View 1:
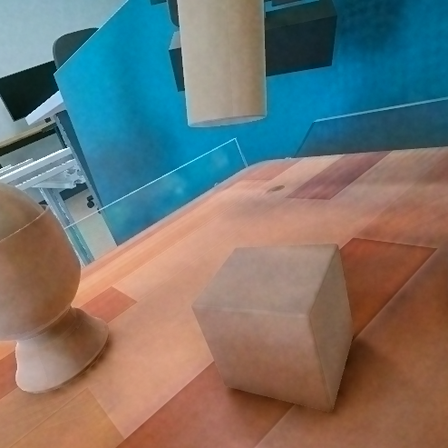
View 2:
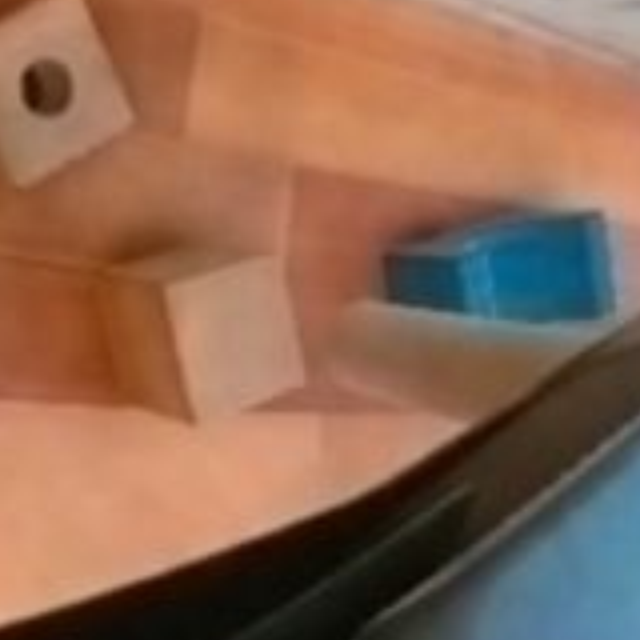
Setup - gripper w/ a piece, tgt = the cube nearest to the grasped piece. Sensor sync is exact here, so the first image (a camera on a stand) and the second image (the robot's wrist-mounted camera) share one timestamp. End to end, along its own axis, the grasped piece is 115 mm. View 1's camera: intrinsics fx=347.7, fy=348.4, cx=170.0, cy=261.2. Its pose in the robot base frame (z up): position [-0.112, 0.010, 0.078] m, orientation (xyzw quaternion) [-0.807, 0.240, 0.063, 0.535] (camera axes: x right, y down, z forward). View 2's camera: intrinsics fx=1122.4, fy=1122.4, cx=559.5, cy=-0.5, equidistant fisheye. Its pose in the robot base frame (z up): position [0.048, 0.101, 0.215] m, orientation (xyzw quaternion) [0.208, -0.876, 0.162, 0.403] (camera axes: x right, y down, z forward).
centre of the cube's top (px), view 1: [263, 274]
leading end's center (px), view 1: [226, 122]
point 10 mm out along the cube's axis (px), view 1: [253, 239]
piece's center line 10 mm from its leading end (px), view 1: [223, 66]
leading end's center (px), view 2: [364, 345]
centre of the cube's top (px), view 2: [238, 337]
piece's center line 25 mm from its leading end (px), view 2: [428, 357]
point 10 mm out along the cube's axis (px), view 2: [268, 343]
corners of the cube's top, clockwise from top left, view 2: [163, 284], [280, 248], [307, 384], [196, 429]
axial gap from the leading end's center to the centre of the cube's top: 37.5 mm
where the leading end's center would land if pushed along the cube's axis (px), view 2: [240, 324]
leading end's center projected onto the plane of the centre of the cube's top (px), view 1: [271, 276]
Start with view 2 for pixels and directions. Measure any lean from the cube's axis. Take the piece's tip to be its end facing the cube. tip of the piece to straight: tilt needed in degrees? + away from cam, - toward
-18°
